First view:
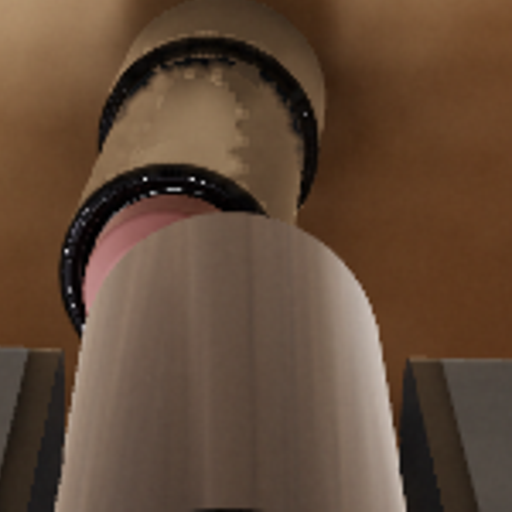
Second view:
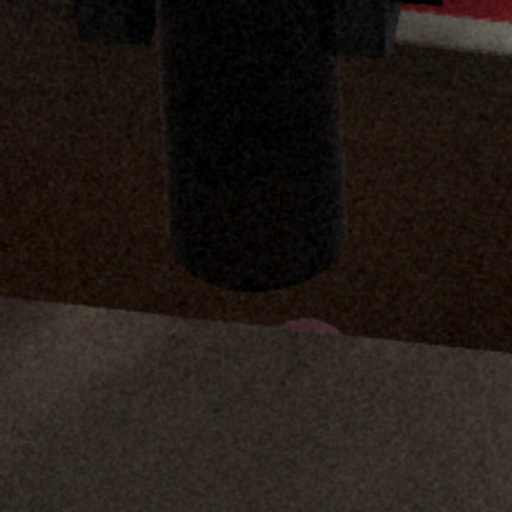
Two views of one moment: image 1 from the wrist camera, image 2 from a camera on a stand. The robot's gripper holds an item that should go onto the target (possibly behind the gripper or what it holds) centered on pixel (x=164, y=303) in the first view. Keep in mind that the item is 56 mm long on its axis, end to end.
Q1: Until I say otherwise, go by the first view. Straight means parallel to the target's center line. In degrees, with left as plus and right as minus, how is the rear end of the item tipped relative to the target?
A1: -3°
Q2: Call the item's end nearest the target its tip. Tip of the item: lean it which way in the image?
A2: Right
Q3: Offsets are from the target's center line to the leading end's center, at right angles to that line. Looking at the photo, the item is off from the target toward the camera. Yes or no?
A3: Yes
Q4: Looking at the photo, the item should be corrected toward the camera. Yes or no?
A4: No
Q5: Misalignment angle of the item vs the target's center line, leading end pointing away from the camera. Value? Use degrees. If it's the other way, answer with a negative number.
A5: +1
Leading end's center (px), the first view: (230, 358)
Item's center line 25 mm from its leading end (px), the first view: (230, 487)
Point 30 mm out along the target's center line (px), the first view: (121, 440)
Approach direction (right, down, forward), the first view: [0.09, -0.09, 0.99]
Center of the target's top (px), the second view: (306, 342)
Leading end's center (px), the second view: (257, 232)
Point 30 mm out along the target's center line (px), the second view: (314, 124)
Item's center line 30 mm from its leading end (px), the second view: (246, 6)
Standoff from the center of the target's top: 15.2 mm
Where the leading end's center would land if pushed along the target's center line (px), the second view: (254, 341)
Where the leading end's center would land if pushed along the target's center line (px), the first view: (244, 295)
